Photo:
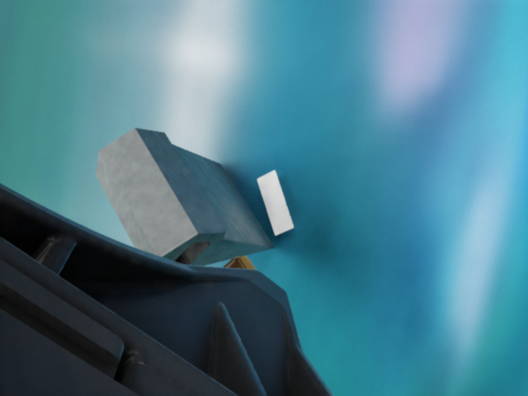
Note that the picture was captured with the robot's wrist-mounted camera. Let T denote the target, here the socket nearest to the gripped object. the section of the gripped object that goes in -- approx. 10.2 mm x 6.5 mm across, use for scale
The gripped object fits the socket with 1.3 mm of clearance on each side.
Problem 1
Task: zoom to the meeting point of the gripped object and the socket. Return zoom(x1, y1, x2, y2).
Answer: zoom(130, 160, 270, 300)
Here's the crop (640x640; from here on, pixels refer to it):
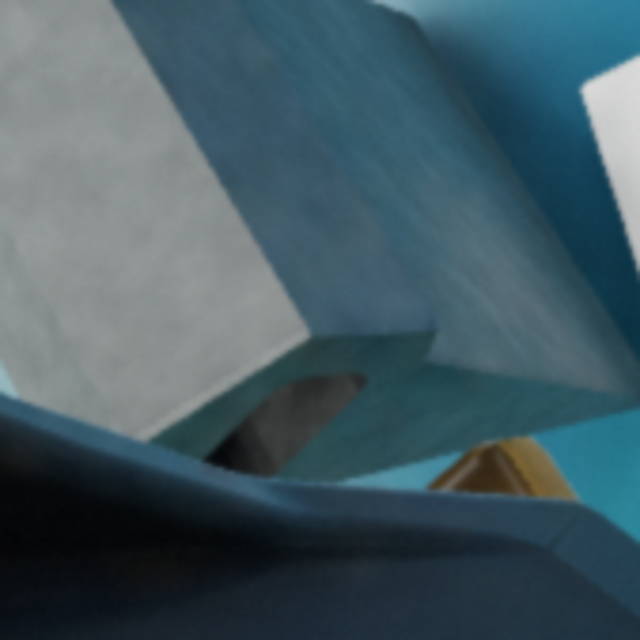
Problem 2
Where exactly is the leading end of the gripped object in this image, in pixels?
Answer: [456, 474]
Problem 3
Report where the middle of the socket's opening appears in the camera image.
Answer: [271, 436]
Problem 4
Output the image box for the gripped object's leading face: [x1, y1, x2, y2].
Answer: [385, 425, 526, 523]
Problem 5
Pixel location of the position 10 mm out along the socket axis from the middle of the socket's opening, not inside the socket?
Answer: [350, 571]
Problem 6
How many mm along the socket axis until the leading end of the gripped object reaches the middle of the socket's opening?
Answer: 7.5 mm
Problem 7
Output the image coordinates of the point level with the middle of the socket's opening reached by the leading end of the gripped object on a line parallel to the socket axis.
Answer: [396, 376]
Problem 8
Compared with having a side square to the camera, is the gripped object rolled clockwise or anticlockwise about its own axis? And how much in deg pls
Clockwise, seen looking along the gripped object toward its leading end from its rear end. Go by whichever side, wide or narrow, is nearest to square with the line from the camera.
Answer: 26 deg anticlockwise
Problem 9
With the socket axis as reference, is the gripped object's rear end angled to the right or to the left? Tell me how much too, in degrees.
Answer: 2 deg right
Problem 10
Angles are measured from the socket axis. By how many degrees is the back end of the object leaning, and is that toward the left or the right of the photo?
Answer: 2°, toward the right.
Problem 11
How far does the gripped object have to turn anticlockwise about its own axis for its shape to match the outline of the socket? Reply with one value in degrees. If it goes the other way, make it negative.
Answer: 6
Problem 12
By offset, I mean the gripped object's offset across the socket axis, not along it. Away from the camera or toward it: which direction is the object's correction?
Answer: Toward the camera.
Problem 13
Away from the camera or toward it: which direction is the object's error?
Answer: Away from the camera.
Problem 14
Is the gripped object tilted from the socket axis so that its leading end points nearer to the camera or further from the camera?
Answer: Nearer
